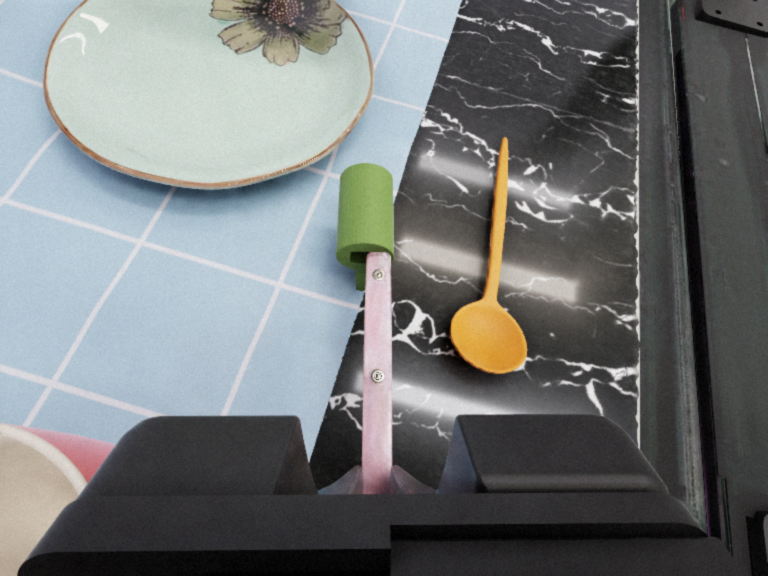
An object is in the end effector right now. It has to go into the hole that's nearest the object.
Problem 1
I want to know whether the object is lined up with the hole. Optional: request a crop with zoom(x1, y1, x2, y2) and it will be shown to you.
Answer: zoom(320, 240, 430, 350)
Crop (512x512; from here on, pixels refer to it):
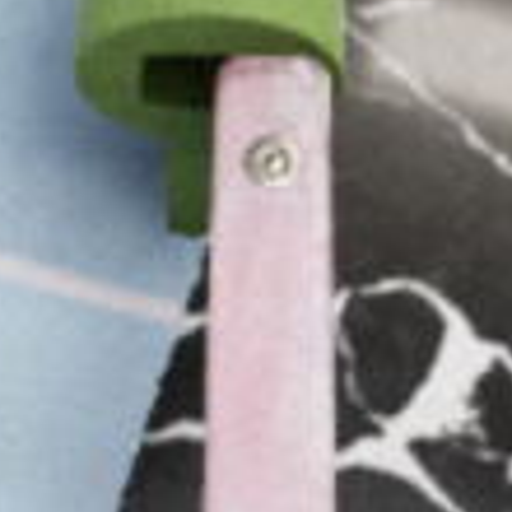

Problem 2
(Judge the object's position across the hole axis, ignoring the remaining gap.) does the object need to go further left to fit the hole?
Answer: yes

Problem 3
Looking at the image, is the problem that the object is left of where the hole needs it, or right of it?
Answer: It's right of it.

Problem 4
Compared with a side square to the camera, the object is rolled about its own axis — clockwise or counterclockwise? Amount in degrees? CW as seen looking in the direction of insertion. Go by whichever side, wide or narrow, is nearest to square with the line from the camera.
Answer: Clockwise, 2.2 degrees

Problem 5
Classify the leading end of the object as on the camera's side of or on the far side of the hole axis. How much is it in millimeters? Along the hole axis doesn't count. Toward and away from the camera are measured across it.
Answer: Camera's side, 3.6 mm

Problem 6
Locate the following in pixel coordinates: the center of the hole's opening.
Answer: (209, 82)

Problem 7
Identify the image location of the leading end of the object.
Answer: (271, 72)

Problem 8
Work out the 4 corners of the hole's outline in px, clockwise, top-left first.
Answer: (142, 51), (283, 58), (272, 111), (139, 105)

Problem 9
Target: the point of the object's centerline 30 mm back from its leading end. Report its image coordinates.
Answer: (270, 349)

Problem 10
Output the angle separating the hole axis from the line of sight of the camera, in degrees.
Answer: 61.8 degrees

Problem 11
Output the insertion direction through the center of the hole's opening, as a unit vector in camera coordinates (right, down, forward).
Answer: [0.00, -0.91, 0.41]

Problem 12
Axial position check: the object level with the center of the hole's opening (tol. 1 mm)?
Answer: Yes

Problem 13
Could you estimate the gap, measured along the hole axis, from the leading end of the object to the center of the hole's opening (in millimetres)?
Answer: 0.6 mm

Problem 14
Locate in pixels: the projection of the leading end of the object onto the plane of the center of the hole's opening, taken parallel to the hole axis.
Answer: (271, 66)

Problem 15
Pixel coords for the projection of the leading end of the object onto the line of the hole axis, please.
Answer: (209, 87)
